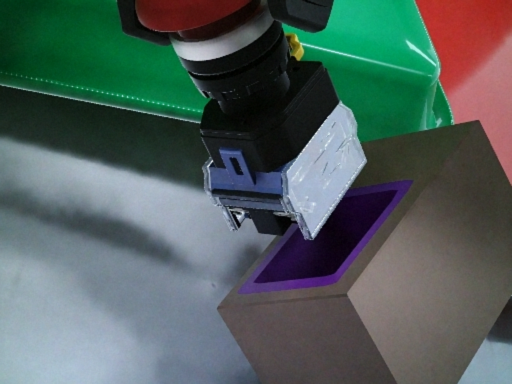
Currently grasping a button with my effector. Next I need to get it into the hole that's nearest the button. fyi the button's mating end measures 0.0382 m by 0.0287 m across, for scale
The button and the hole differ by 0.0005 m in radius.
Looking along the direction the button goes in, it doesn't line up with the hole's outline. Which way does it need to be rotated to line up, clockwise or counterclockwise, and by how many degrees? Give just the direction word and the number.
counterclockwise 2
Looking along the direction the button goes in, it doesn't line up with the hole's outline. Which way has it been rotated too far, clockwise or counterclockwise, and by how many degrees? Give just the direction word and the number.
clockwise 2
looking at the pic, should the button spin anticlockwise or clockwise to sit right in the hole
anticlockwise
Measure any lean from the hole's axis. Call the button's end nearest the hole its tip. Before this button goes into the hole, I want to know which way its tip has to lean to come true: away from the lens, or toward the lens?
Toward the lens
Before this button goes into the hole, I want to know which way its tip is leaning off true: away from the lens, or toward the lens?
Away from the lens
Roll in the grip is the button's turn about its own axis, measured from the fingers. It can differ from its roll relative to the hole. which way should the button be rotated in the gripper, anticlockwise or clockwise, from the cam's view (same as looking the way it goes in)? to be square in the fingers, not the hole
anticlockwise
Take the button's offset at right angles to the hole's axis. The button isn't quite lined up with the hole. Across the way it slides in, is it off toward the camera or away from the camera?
away
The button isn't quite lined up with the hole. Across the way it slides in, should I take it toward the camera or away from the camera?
toward
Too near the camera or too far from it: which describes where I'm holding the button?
Too far from it.
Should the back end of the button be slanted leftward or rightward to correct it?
It should be slanted leftward.
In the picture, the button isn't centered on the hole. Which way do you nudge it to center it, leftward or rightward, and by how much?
Rightward, 1 mm
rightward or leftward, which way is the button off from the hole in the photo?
leftward
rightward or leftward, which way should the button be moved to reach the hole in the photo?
rightward
